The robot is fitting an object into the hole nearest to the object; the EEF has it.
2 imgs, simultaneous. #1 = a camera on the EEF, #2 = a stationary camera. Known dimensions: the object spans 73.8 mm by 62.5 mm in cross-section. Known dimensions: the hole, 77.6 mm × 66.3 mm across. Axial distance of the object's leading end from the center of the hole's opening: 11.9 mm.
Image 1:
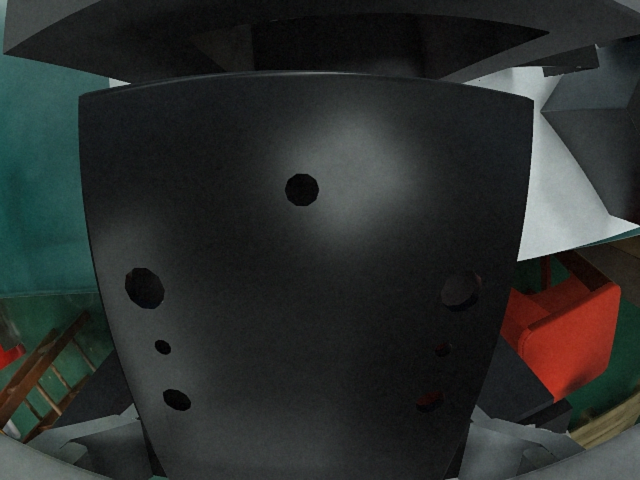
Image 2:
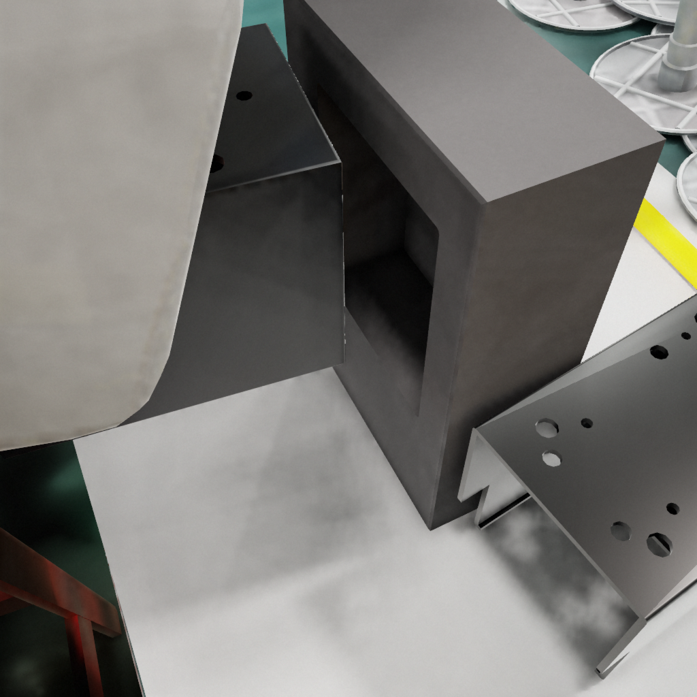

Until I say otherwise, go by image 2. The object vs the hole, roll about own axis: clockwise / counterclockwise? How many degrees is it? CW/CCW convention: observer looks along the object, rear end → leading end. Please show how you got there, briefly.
Across its leading end, its midline runs from (301, 83) to (314, 290)
Matched to the hole, that would run from (301, 83) to (315, 290)
So it's rolled about 0°
So: 0°
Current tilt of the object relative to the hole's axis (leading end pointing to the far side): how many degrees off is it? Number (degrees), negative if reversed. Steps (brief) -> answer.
If it were straight, the object would be seen about 74° from end-on
It's seen about 79° from end-on
Its rear end leans 79 - 74 = 5° to the far side, so its leading end points to the near side
So: -5
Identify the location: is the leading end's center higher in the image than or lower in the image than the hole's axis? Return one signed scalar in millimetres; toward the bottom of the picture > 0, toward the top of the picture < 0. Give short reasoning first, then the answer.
Leading end at (309, 201), hole at (370, 259)
Gap along the axis ≈ 11.9 mm
Pushed straight in, it lands at (347, 188)
Its miss has a component of 74.0 px toward the top of the picture
Scale that way ≈ 3.53 px/mm
Offset = 74.0 / 3.53 = 21.0 mm
So: -21.0
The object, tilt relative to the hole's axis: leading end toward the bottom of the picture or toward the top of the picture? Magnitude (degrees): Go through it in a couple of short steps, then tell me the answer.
Leading end at (309, 201)
30 mm back along its center line: (204, 226)
If it were straight, that would be at (207, 234)
The difference has a component of 9.8 px toward the top of the picture
At about 3.77 px/mm, that's 9.8 / 3.77 = 2.6 mm
Its rear end leans asin(2.6 / 30) = 5° that way, so its leading end points toward the bottom of the picture
So: 5° down
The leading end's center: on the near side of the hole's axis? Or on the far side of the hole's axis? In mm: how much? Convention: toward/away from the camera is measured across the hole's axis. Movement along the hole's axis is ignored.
0.4 mm to the near side
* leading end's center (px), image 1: (306, 105)
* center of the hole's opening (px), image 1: (357, 65)
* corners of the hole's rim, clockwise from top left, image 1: (184, 37), (552, 32), (425, 85), (258, 97)
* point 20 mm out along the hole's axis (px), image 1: (365, 136)
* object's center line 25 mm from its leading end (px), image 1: (305, 214)
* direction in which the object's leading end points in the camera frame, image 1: [0.02, -0.96, -0.28]
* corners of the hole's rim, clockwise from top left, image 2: (316, 80), (439, 230), (418, 419), (326, 277)
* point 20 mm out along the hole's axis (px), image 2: (307, 281)
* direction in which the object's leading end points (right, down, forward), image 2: [0.94, -0.26, 0.20]
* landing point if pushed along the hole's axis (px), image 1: (301, 55)
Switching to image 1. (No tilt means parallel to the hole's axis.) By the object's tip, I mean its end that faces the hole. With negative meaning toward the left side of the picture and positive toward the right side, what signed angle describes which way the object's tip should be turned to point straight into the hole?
-7°
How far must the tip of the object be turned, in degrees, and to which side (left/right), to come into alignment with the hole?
7 degrees, left
